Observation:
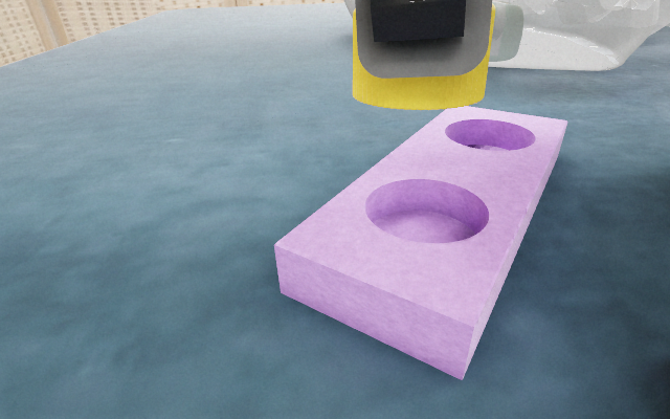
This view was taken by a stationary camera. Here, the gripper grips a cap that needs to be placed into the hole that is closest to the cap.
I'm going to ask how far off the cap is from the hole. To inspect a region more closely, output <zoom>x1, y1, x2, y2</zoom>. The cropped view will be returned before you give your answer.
<zoom>280, 40, 530, 290</zoom>
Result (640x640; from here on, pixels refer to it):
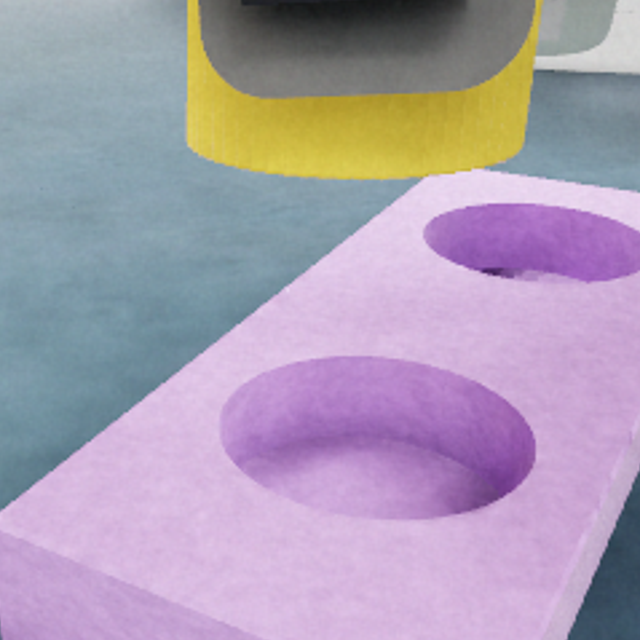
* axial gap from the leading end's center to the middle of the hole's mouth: 30 mm
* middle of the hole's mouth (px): (372,427)
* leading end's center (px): (350,141)
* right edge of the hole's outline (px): (535,441)
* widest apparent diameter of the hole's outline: 318 px
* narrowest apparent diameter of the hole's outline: 162 px
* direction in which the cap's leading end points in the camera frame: [0.03, 0.88, 0.47]
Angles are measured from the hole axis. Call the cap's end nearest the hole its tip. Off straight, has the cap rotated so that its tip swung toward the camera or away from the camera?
Toward the camera
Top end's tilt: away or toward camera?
away
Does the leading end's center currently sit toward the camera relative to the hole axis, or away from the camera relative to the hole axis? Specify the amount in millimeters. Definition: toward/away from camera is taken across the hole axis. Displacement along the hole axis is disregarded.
0 mm
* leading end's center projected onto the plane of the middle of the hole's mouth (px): (328,421)
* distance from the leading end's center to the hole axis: 5 mm
